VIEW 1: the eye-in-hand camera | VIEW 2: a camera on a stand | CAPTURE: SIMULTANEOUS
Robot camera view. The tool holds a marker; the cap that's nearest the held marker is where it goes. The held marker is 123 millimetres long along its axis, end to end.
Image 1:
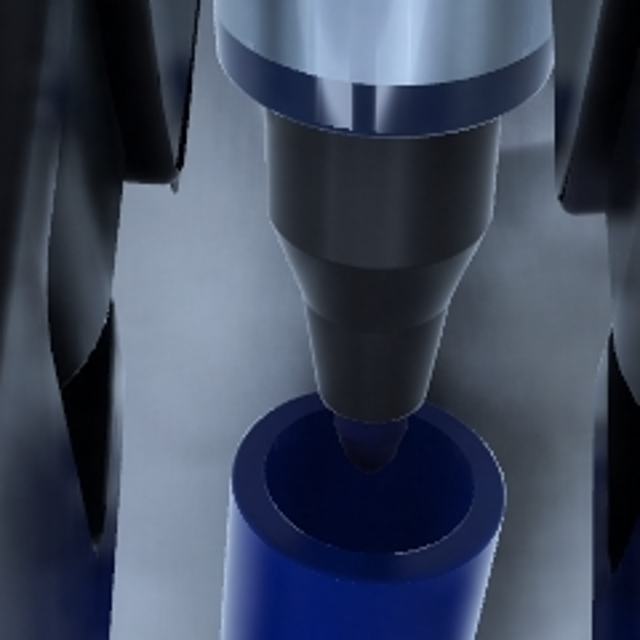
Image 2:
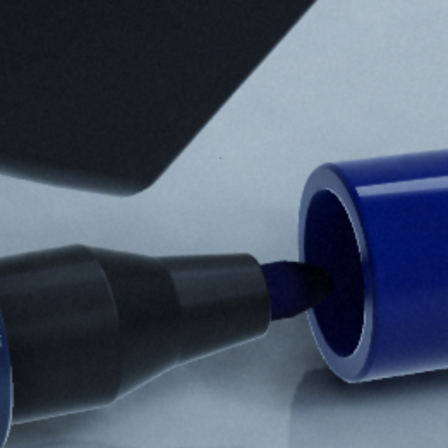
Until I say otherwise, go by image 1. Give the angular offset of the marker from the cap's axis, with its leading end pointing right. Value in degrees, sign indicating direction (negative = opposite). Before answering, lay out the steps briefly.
Leading end at (369, 468)
30 mm back along its center line: (385, 64)
If it were straight, that would be at (429, 68)
The difference has a component of 44.2 px left
At about 18.52 px/mm, that's 44.2 / 18.52 = 2.4 mm
Its back end leans asin(2.4 / 30) = 5° that way, so its leading end points right
Answer: 5
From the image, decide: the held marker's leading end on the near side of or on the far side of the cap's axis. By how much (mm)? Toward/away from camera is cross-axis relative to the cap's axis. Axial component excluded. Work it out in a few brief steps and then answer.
Image 1: leading end at (369, 468), cap at (369, 476)
Image 2: leading end at (333, 280), cap at (334, 273)
Let g be the gap along the axis, d the offset away from image 1's camera, and s the offset to the right in image 1
s ≈ -0.1 mm
In image 1 it looks 0.5 mm out along the axis: 0.72 g + 0.69 d = 0.5
In image 2 it looks 0.6 mm across the axis (down is positive): 0.83 d - 0.55 s = 0.6
Solving: g = 0.1 mm, d = 0.7 mm
Answer: 0.7 mm to the far side
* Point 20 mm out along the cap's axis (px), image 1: (407, 226)
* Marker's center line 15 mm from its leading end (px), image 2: (160, 312)
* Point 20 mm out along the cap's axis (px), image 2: (95, 305)
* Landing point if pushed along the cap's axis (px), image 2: (334, 280)
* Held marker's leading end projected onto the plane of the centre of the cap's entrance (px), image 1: (369, 469)
